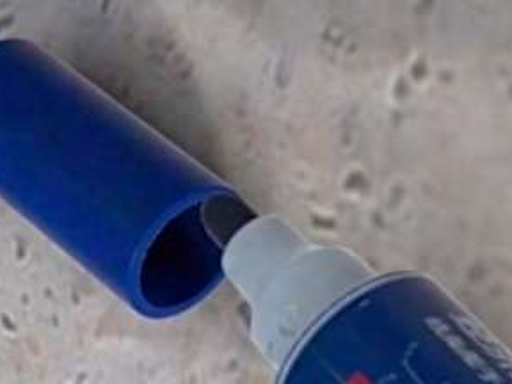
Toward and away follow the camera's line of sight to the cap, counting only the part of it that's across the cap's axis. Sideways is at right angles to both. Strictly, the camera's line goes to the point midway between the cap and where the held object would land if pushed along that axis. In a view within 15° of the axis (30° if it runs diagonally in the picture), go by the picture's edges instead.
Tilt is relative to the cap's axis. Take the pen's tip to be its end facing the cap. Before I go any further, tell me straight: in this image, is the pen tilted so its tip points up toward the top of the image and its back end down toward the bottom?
Yes
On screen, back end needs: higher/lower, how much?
Higher, 7.0°
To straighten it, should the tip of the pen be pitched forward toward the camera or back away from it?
The tip should be pitched forward toward the camera.
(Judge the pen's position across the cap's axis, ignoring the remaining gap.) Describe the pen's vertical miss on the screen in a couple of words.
Too far up
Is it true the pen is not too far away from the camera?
Yes
